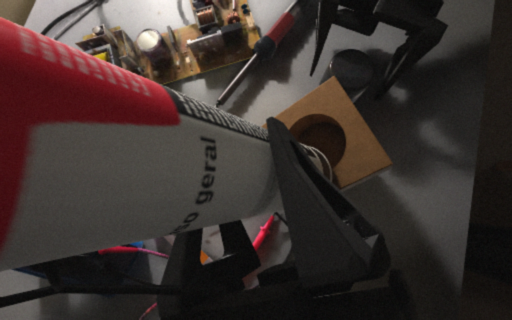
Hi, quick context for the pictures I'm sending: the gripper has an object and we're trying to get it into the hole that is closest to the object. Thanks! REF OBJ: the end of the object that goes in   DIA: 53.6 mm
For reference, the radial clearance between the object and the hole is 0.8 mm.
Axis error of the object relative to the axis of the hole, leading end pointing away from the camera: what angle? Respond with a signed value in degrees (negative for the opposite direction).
-2.9
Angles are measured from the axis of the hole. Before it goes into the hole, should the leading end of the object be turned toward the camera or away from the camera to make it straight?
away
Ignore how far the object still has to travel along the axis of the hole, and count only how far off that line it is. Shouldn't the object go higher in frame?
Yes
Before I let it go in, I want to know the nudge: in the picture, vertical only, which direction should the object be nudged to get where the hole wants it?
Up
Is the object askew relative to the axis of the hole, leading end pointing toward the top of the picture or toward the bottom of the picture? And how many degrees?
up, 1.3°
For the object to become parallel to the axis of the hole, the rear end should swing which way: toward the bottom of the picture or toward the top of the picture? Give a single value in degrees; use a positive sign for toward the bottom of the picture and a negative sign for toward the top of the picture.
-1.3
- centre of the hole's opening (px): (313, 143)
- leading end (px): (302, 175)
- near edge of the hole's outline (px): (344, 153)
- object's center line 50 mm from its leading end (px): (276, 173)
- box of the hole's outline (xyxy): [284, 113, 346, 174]
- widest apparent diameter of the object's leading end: 60 px
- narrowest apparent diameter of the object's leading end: 57 px
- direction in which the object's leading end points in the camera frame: [0.53, 0.09, 0.84]
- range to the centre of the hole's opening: 21.4 cm
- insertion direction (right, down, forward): [0.48, 0.10, 0.87]
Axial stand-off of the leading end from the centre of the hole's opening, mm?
Hard to tell at this size: probably 0 to 8 mm. A closer look would settle it.
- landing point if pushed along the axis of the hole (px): (302, 176)
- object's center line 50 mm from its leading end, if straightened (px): (280, 173)
